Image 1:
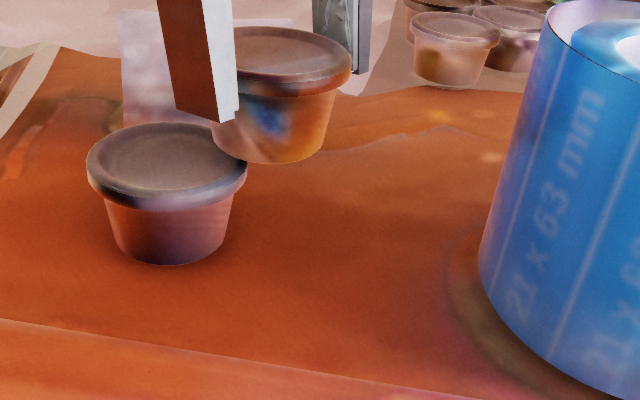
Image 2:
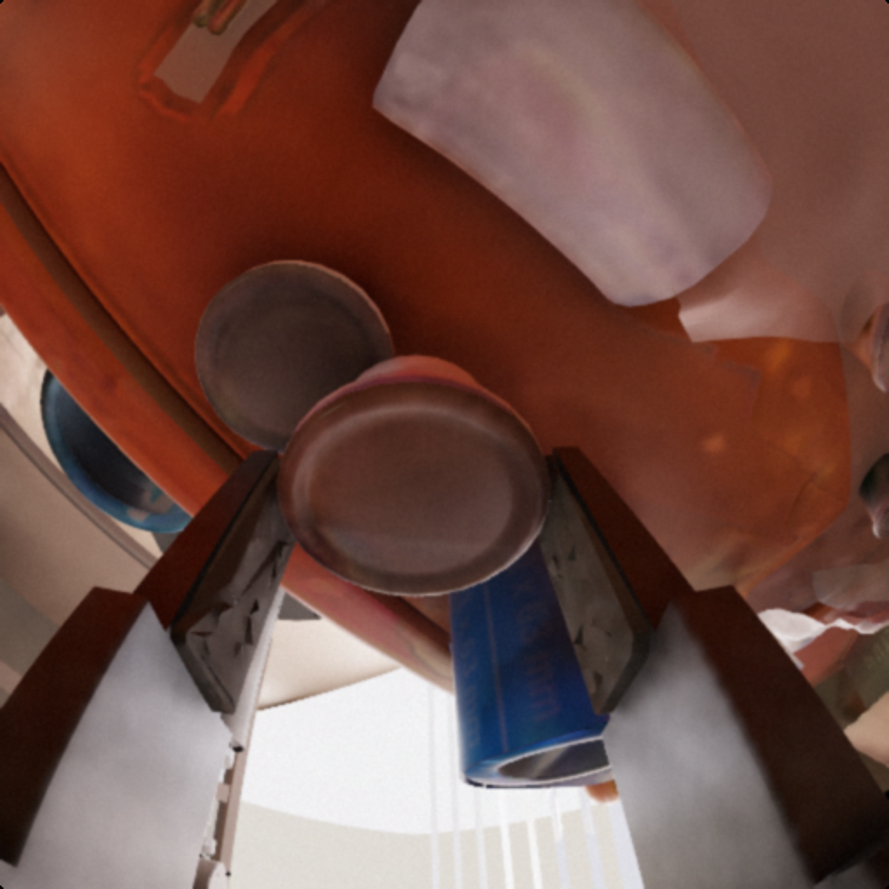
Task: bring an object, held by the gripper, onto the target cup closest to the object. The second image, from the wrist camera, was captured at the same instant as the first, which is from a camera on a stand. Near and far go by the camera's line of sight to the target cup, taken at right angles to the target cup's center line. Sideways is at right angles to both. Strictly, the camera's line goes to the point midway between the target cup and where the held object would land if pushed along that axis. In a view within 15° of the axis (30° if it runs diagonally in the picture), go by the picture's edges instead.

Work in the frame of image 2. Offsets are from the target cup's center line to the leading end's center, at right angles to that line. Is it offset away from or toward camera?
Away
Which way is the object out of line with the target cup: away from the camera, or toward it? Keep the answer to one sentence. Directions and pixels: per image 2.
It is out of line away from the camera.
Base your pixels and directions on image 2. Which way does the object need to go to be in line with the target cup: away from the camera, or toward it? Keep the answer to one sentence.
It needs to go toward the camera.
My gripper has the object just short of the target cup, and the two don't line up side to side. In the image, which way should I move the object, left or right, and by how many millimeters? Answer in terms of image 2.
Left, 27.1 mm
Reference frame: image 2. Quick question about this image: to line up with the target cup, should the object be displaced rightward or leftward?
It should be displaced leftward.
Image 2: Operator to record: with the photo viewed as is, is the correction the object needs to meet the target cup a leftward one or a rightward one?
Leftward
